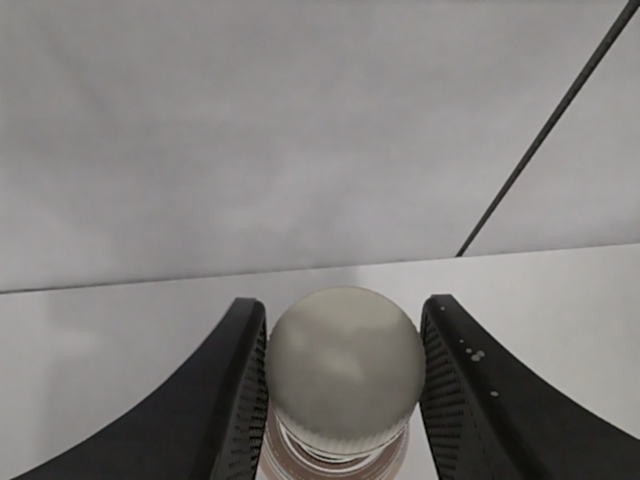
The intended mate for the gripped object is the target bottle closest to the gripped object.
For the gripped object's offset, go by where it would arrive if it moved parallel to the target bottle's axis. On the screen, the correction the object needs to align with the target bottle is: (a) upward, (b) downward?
(b) downward

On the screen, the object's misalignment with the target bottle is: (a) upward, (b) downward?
(a) upward

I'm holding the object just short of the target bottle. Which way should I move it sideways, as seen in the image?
Left.

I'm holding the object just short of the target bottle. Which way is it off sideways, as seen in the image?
Right.

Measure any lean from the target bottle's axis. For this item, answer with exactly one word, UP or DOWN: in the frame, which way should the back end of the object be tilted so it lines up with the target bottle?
DOWN
